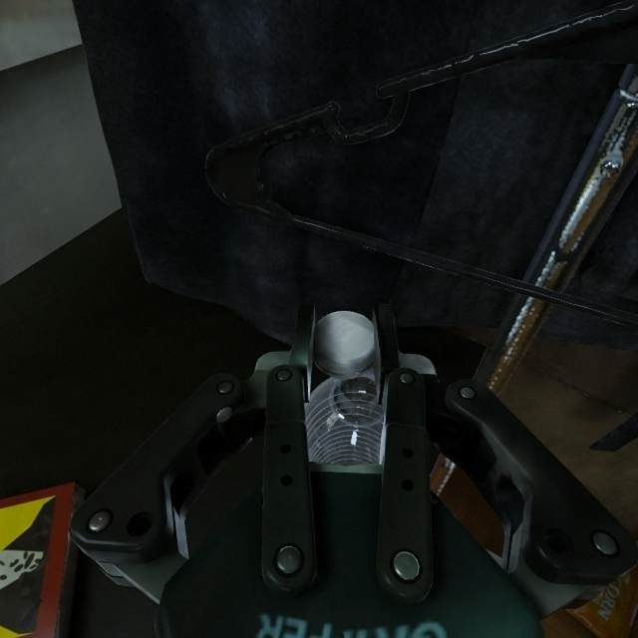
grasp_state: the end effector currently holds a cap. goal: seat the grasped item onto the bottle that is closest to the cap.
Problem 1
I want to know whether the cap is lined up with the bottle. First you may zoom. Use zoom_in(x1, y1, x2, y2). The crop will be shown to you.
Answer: zoom_in(260, 300, 410, 450)
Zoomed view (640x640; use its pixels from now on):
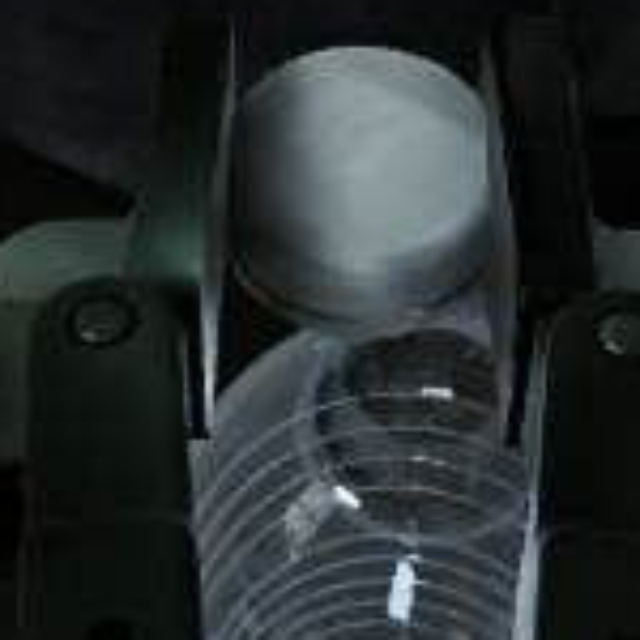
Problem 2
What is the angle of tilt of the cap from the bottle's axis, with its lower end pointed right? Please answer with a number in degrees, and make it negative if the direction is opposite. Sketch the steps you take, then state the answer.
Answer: Lower end at [360, 220]
10 mm back along its center line: [361, 160]
If it were straight, that would be at [361, 160]
The difference has a component of 0.1 px right
At about 10.29 px/mm, that's 0.1 / 10.29 = 0.0 mm
Its rear end leans asin(0.0 / 10) = 0° that way
=> 0
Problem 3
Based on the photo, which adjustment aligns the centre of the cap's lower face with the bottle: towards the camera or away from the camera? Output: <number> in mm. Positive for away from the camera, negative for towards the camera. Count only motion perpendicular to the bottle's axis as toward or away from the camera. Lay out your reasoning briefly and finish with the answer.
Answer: Lower end at [360, 220], bottle at [432, 363]
Gap along the axis ≈ 16.5 mm
Pushed straight on, it lands at [357, 308]
Its miss has a component of 49.2 px away from the camera
Scale that way ≈ 7.95 px/mm
Offset = 49.2 / 7.95 = 6.2 mm
=> -6.2
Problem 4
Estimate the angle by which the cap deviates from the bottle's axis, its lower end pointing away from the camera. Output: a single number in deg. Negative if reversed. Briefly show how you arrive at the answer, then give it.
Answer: Lower end at [360, 220]
10 mm back along its center line: [361, 160]
If it were straight, that would be at [361, 160]
The difference has a component of 0.1 px towards the camera
At about 8.14 px/mm, that's 0.1 / 8.14 = 0.0 mm
Its rear end leans asin(0.0 / 10) = 0° that way
=> 0
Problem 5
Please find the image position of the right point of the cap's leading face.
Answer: [500, 229]
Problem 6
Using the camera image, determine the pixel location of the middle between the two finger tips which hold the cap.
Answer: [361, 89]
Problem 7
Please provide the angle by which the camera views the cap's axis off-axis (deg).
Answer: 36°
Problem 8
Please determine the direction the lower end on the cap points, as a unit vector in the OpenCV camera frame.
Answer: [0.03, 0.64, 0.76]
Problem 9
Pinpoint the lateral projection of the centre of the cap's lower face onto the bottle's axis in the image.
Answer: [440, 276]
